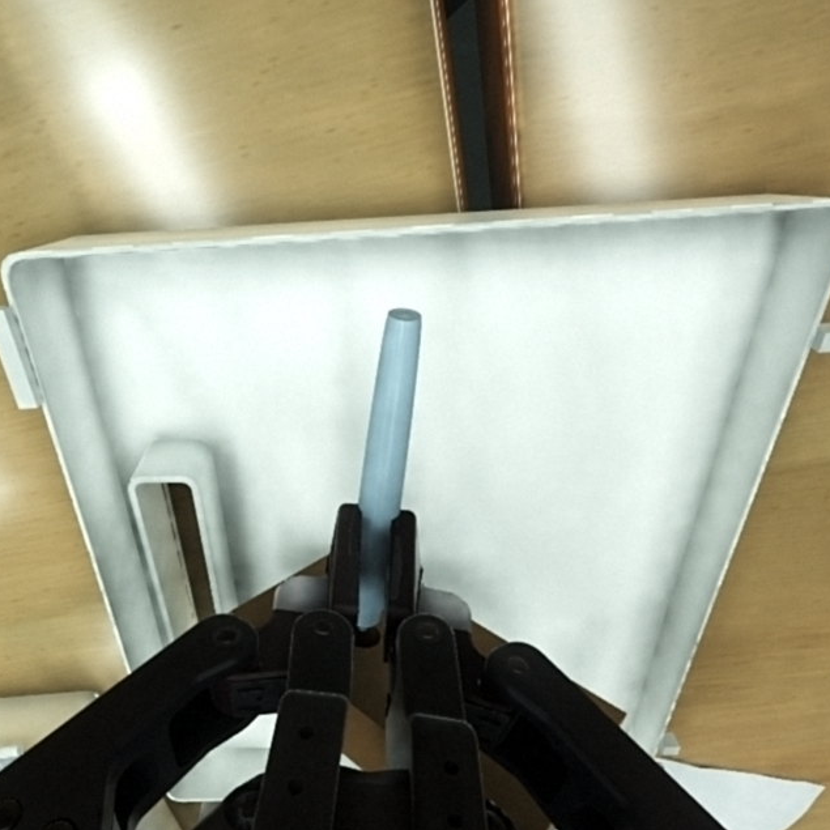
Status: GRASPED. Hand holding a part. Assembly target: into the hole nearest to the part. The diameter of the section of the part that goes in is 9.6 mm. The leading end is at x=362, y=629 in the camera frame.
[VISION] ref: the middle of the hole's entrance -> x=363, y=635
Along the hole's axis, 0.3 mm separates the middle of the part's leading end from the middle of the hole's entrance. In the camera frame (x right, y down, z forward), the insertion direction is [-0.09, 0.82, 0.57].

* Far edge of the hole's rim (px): x=364, y=622
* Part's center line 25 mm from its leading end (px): x=370, y=571
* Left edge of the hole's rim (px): x=345, y=632
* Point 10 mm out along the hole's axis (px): x=366, y=610
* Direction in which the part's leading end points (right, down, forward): [-0.07, 0.76, 0.65]
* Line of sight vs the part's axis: 41°
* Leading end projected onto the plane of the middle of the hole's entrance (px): x=362, y=630

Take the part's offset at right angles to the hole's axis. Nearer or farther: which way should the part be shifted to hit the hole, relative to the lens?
Nearer

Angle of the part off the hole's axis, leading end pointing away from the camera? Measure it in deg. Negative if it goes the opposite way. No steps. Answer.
6

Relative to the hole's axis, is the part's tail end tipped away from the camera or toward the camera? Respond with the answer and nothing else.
Toward

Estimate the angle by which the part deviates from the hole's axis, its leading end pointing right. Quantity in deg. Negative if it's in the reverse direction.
0

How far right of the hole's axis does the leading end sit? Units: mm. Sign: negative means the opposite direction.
0
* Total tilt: 6°
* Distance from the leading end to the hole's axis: 2 mm
